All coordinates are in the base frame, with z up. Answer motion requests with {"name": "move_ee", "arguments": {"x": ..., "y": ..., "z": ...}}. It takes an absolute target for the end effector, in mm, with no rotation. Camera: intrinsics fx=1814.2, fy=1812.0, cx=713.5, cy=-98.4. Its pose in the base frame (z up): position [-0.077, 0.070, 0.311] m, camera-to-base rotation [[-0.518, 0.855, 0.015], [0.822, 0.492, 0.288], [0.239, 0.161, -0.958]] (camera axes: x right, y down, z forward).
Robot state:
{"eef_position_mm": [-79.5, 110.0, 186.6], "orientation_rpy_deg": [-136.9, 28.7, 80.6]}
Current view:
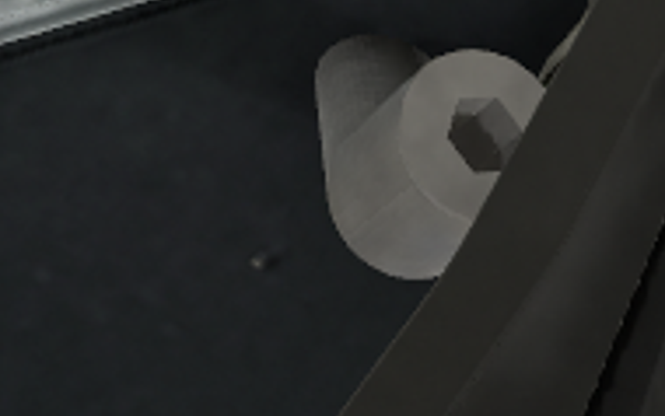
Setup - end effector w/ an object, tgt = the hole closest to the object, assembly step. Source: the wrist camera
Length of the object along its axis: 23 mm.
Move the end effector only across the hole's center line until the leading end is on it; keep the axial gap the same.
{"name": "move_ee", "arguments": {"x": -82.1, "y": 112.1, "z": 184.4}}
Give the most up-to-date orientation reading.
[-136.9, 28.7, 80.6]
